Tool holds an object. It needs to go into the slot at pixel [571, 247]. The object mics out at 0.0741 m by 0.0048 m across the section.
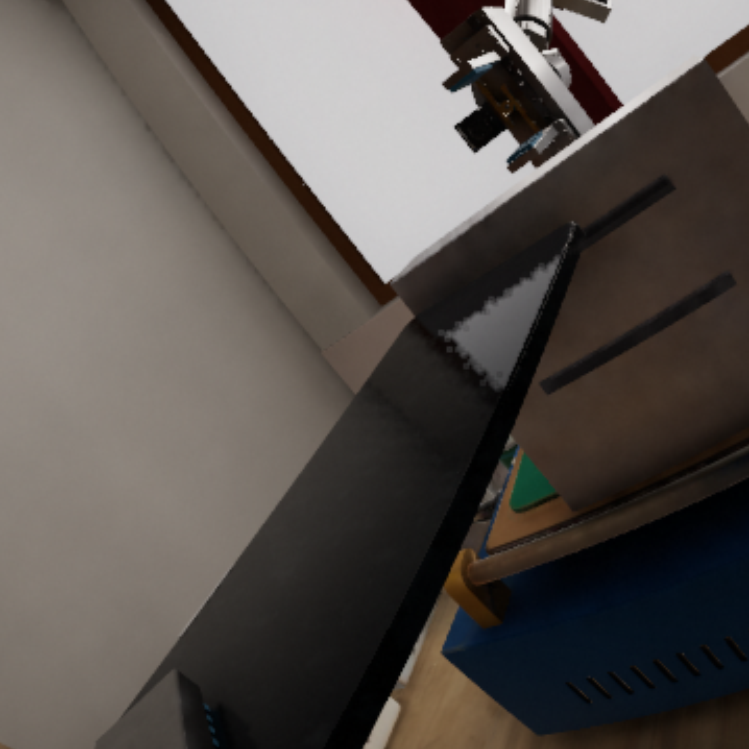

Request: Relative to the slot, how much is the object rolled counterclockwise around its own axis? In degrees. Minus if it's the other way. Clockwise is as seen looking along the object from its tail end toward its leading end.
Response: 1
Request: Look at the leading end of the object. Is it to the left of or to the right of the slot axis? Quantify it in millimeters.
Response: 19.6 mm left
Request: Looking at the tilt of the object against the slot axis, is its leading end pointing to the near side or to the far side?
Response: near side
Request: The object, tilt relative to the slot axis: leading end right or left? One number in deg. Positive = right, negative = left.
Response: 2
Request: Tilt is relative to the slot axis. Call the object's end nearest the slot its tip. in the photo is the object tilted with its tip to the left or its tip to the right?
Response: right
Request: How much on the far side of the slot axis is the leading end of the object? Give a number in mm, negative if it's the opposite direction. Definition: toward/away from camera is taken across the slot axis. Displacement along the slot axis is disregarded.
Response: 16.1
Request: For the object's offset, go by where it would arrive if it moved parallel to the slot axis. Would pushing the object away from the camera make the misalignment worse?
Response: Yes
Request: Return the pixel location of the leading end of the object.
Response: (491, 277)
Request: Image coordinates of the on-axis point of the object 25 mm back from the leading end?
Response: (465, 322)
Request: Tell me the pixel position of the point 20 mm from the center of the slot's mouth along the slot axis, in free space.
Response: (565, 270)
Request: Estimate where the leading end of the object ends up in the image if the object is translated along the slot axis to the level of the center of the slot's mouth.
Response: (496, 268)
